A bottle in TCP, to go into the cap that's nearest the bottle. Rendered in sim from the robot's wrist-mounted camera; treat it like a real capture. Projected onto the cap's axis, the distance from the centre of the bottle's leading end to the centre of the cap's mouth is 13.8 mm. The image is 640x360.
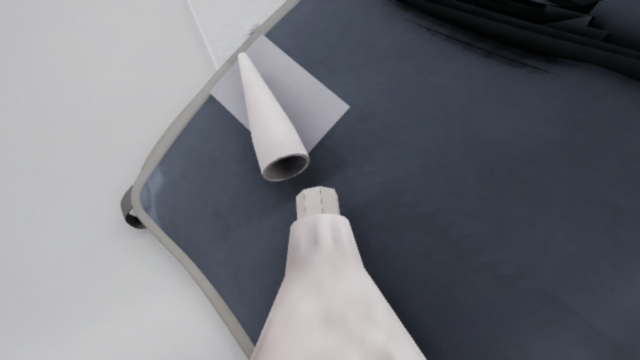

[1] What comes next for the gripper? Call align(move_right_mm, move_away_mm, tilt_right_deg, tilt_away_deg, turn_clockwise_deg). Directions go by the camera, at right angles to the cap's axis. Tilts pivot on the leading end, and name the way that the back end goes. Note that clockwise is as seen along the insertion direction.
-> align(-5.1, 3.8, 16, 7, 0)

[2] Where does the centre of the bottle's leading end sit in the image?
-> (316, 196)

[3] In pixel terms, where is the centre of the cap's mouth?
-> (286, 168)

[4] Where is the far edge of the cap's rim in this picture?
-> (290, 176)

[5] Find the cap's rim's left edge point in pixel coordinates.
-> (266, 176)

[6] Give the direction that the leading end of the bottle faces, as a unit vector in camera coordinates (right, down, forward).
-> [-0.10, -0.87, 0.49]

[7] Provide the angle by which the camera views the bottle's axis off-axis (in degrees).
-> 63.7°

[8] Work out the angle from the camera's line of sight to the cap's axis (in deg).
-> 63.0°

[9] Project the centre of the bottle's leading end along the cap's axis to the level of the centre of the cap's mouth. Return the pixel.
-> (300, 156)
